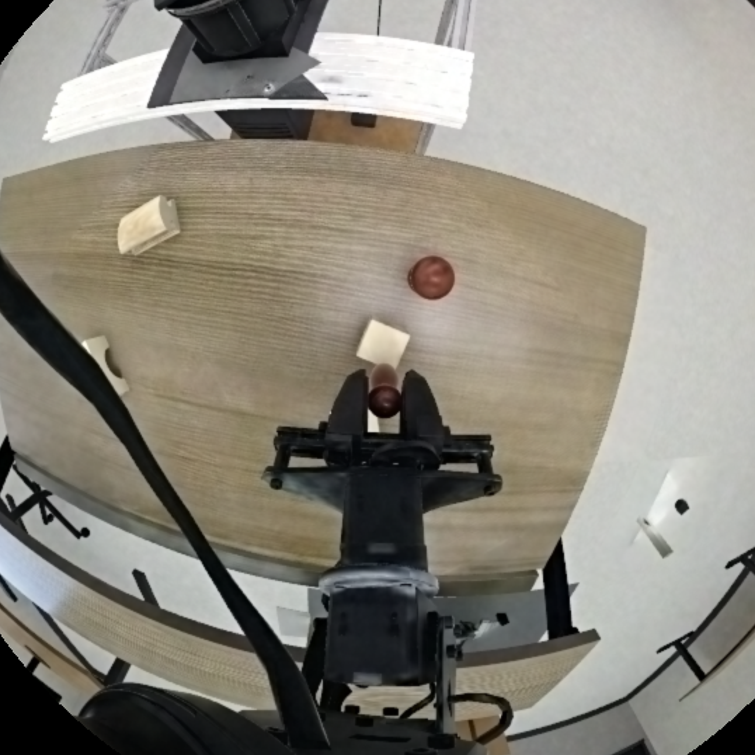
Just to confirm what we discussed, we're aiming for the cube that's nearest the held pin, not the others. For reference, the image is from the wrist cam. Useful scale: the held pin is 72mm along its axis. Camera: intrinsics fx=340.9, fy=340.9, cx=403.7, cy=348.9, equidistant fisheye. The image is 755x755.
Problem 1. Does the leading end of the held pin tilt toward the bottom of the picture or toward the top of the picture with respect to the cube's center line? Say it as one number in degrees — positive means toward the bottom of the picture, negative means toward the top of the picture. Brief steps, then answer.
Leading end at [384, 374]
50 mm back along its center line: [384, 394]
If it were straight, that would be at [385, 398]
The difference has a component of 4.1 px toward the top of the picture
At about 1.68 px/mm, that's 4.1 / 1.68 = 2.4 mm
Its tail end leans asin(2.4 / 50) = 3° that way, so its leading end points toward the bottom of the picture
Final answer: 3

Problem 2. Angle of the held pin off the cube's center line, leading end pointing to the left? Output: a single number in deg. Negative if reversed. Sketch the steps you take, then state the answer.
Leading end at [384, 374]
50 mm back along its center line: [384, 394]
If it were straight, that would be at [385, 398]
The difference has a component of 0.8 px to the left
At about 1.78 px/mm, that's 0.8 / 1.78 = 0.4 mm
Its tail end leans asin(0.4 / 50) = 0° that way
Final answer: 0

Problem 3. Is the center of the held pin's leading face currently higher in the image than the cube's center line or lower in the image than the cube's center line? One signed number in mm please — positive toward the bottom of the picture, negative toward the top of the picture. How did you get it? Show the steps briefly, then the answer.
Leading end at [384, 374], cube at [383, 345]
Gap along the axis ≈ 1.2 mm
Pushed straight on, it lands at [384, 373]
Its miss has a component of 28.1 px toward the bottom of the picture
Scale that way ≈ 1.39 px/mm
Offset = 28.1 / 1.39 = 20.2 mm
Final answer: 20.2
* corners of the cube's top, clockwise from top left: [371, 318], [411, 335], [394, 372], [355, 356]
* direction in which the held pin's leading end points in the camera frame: [-0.06, -0.15, 0.99]
